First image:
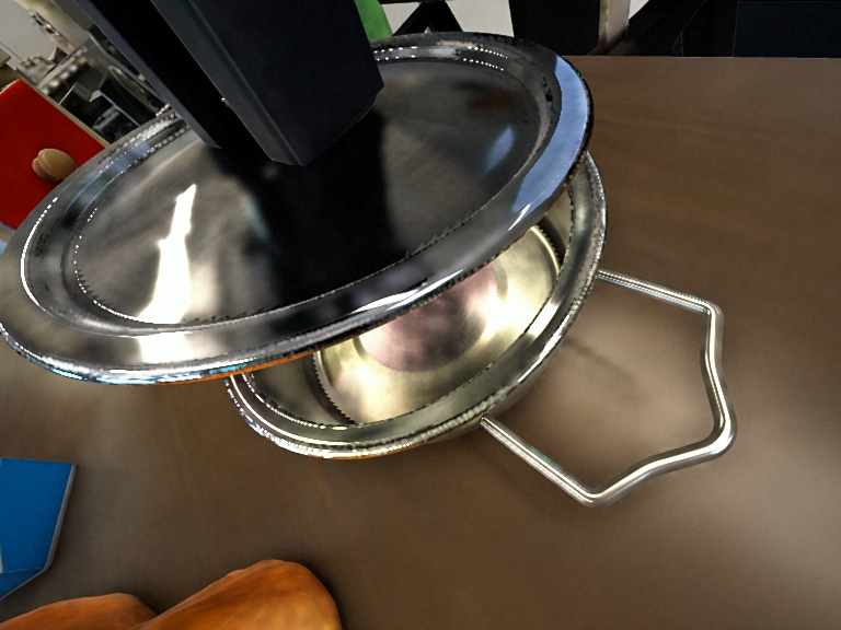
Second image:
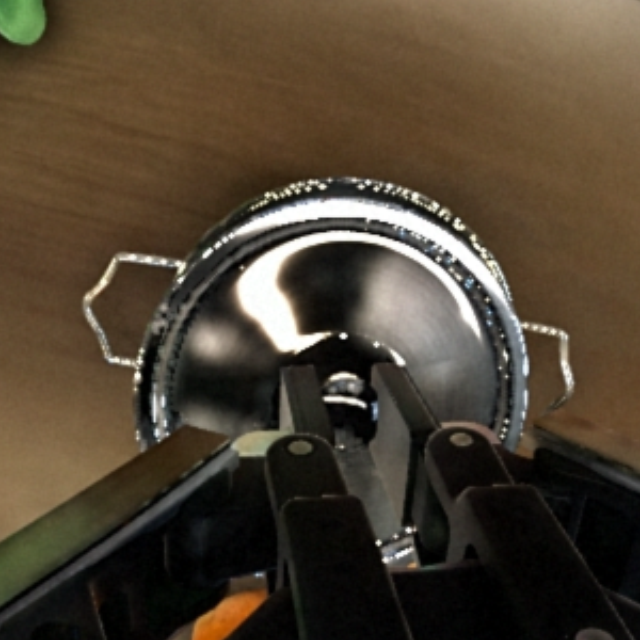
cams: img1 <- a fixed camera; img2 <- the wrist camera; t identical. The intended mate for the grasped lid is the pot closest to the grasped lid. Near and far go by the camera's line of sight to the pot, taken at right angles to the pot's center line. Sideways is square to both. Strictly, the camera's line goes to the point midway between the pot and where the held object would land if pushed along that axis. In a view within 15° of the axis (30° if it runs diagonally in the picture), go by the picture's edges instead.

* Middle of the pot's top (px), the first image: (373, 237)
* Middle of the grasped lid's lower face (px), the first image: (302, 148)
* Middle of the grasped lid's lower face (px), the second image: (337, 401)
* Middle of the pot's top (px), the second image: (339, 360)
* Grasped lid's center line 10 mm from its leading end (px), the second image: (344, 413)
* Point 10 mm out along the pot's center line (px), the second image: (340, 376)
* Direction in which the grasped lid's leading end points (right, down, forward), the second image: [0.05, -0.13, 0.99]
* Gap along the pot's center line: 25 mm
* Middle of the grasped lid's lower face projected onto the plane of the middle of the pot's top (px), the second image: (334, 358)
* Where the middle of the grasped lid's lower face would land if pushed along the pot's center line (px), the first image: (370, 235)
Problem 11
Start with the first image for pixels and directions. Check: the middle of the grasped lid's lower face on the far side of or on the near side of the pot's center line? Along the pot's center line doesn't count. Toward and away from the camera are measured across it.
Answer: Far side
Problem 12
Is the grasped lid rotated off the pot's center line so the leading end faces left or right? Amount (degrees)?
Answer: Left, 14 degrees
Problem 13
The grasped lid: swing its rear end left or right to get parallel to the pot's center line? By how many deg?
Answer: Left, 14 degrees
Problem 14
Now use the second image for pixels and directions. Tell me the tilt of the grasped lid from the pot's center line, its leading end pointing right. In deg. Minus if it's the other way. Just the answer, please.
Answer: -8
